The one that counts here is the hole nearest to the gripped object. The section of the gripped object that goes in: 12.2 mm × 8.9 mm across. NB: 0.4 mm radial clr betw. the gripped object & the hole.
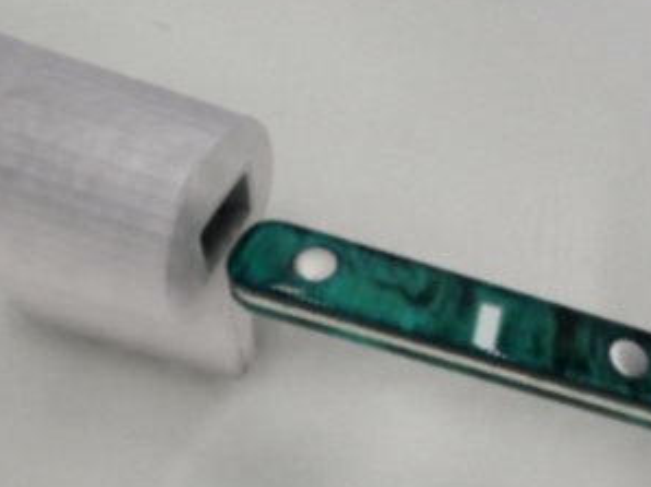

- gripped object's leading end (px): (236, 257)
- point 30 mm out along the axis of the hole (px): (428, 286)
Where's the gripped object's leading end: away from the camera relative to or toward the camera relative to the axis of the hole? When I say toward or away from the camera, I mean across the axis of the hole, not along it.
away
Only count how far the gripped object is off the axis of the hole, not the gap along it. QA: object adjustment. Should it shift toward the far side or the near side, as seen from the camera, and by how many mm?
Near side, 2 mm
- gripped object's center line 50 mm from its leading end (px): (563, 356)
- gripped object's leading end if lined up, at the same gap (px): (243, 227)
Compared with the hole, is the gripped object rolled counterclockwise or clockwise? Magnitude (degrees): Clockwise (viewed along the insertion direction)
counterclockwise, 1°
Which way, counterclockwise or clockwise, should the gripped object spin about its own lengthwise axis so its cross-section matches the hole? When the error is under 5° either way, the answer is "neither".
neither
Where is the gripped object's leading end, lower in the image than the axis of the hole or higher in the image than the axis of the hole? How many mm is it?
lower, 4 mm
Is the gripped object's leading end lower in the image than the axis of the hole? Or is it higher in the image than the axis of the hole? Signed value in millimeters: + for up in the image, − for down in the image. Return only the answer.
-4
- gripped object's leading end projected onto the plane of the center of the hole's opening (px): (221, 252)
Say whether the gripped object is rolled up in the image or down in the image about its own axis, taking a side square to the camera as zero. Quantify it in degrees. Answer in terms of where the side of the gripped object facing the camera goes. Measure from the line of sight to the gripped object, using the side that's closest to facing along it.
up, 31°
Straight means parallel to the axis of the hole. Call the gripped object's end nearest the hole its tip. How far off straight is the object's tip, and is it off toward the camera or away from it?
2°, away from the camera
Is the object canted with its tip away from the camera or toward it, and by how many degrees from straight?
Tip away from the camera, 2°
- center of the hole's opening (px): (227, 222)
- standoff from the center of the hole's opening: 2 mm
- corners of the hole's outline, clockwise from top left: (246, 169), (250, 213), (208, 276), (198, 234)
